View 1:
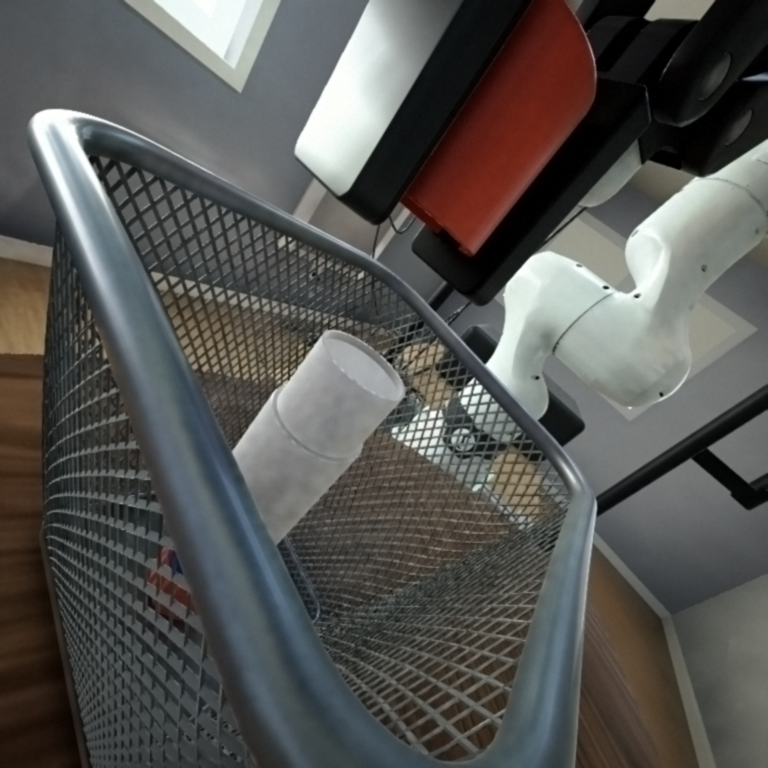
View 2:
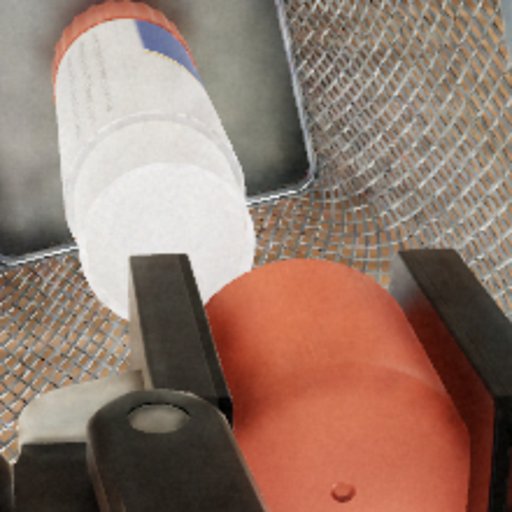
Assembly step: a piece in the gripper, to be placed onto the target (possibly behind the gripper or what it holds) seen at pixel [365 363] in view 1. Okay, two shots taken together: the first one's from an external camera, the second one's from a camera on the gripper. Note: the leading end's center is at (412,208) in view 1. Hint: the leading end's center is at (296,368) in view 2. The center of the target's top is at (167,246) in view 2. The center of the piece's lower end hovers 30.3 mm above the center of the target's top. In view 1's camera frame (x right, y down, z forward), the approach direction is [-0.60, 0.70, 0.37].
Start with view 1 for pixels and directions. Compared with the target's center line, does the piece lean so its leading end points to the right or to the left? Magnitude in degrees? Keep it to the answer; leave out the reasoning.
1 deg right
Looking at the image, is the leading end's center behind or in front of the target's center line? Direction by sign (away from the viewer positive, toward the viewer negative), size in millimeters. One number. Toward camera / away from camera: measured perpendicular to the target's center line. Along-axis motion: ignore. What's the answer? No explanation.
-5.2
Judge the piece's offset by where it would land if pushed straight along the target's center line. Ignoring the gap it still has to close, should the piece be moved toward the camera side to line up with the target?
No
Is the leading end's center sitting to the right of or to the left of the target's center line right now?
left
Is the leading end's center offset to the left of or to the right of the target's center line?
left
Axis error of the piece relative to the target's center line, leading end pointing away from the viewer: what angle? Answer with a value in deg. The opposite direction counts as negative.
-1
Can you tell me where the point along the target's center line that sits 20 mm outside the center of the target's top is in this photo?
(423,292)
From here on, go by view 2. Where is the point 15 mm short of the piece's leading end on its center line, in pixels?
(322,435)
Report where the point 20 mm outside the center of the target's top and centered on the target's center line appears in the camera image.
(183,306)
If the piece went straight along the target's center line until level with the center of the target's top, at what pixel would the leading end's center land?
(255,268)
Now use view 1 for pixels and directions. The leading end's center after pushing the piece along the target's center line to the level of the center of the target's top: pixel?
(319,339)
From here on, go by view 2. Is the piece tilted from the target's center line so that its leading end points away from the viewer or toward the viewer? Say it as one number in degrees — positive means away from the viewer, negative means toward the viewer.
-1
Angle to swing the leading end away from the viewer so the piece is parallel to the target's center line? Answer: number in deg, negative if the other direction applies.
+1
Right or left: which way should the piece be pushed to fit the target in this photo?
It should be pushed to the left.
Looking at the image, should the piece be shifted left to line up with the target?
Yes
